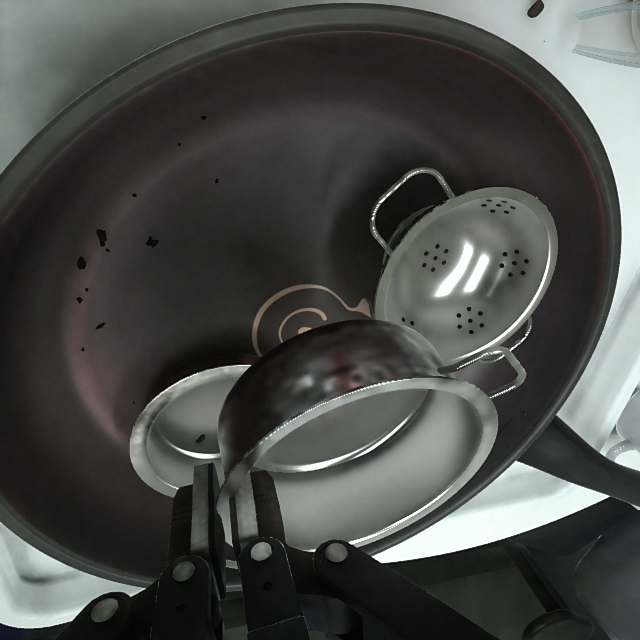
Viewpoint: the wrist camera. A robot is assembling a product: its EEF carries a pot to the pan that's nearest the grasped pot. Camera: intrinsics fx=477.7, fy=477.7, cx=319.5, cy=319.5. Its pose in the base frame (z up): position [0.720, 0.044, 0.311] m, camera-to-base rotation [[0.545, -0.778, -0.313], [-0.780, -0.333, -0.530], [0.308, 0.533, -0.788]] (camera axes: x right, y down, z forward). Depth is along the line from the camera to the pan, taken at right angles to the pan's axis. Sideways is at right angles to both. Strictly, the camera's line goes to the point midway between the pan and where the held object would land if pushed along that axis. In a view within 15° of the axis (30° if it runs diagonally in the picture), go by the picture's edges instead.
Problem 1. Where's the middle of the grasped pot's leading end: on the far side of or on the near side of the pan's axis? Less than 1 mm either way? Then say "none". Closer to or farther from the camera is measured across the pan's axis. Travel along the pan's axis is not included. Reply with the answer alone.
near side
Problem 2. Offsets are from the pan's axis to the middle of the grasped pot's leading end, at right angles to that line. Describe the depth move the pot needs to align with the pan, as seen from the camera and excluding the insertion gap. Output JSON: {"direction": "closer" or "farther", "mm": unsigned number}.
{"direction": "farther", "mm": 28}
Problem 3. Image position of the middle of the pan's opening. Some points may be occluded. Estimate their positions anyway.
(338, 396)
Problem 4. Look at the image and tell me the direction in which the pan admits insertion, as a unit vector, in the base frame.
[0.00, 0.00, -1.00]
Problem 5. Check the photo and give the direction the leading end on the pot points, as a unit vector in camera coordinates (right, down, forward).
[-0.30, -0.63, 0.72]
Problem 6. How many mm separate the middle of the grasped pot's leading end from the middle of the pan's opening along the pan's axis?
26 mm
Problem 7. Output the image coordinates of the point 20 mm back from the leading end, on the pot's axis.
(348, 443)
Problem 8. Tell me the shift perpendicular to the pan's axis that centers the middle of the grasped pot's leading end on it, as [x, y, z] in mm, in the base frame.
[-12.6, -25.2, 0.0]
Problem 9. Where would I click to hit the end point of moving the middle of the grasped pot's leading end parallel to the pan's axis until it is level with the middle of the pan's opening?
(311, 361)
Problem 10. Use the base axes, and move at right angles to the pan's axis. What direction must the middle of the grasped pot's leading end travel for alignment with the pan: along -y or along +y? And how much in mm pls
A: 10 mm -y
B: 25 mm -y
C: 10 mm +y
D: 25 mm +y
B
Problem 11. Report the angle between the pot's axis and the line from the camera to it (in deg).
54
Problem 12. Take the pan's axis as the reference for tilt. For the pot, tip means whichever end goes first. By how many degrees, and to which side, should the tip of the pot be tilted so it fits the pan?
3° to the left
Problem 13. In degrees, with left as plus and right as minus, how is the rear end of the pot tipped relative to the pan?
+3°
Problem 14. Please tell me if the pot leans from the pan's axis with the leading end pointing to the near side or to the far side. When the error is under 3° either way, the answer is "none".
near side
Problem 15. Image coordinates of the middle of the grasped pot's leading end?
(330, 401)
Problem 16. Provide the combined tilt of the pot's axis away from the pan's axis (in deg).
7
